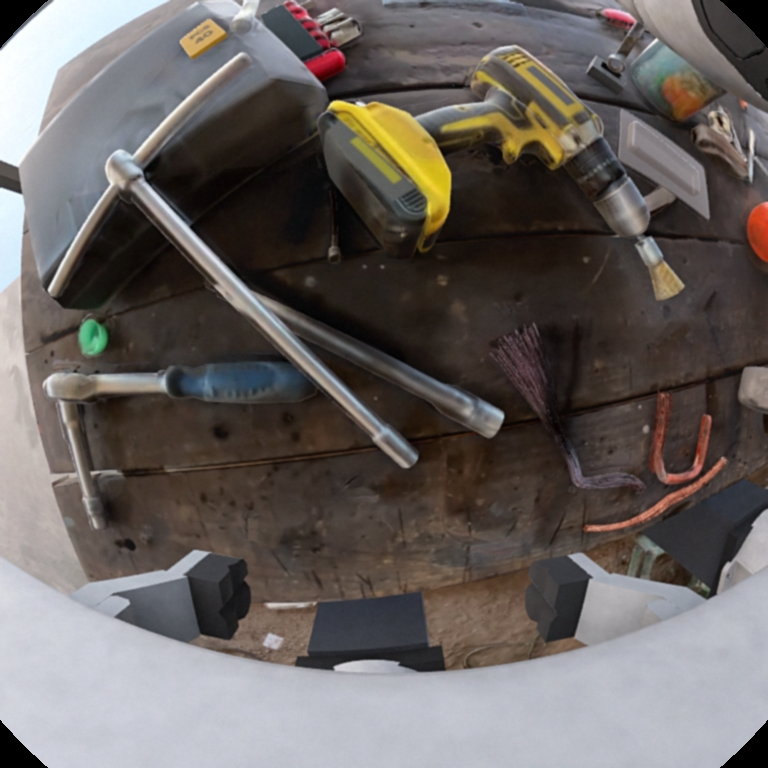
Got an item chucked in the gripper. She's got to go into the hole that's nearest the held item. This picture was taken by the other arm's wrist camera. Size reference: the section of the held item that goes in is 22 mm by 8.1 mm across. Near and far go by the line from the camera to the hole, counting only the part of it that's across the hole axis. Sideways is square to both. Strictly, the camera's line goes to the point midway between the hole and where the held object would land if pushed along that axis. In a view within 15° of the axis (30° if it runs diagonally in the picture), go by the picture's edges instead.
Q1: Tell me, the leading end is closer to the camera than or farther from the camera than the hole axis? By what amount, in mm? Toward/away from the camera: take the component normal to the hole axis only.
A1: Can't tell exactly from this view: somewhere between 3.0 mm closer and 9.0 mm farther. A closer look or another angle would help.
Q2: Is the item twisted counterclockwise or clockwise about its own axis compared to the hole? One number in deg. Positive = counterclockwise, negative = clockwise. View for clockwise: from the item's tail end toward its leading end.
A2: -1
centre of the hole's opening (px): [611, 70]
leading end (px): [612, 69]
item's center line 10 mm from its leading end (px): [616, 64]
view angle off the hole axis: 57°
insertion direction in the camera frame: [0.00, -0.12, 0.99]
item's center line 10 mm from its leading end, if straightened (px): [616, 64]
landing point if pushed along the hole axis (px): [611, 70]
